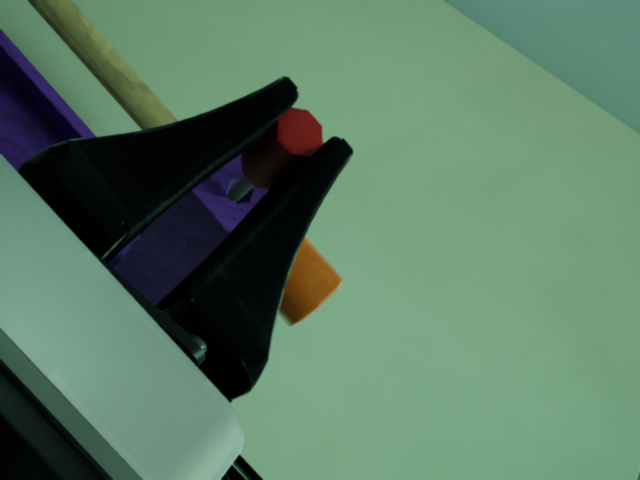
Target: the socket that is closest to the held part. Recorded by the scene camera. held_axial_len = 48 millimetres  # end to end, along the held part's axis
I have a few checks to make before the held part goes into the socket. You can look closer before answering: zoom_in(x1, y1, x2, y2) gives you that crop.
zoom_in(180, 130, 280, 230)
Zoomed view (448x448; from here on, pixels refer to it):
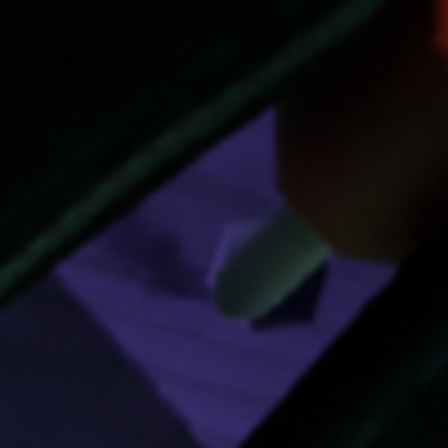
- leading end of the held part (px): [229, 303]
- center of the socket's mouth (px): [268, 273]
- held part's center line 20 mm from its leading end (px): [347, 190]
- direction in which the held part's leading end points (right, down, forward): [-0.42, 0.30, 0.85]
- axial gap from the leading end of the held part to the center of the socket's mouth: 2 mm
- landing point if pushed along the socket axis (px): [220, 312]
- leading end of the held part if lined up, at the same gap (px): [277, 264]
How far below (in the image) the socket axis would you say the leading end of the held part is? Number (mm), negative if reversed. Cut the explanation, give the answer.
3
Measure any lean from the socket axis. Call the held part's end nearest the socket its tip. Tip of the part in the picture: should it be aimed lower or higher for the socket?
higher
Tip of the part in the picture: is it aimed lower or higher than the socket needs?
lower
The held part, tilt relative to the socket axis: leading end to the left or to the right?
left
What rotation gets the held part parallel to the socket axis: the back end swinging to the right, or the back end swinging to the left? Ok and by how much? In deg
4.1° left
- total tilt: 5.8°
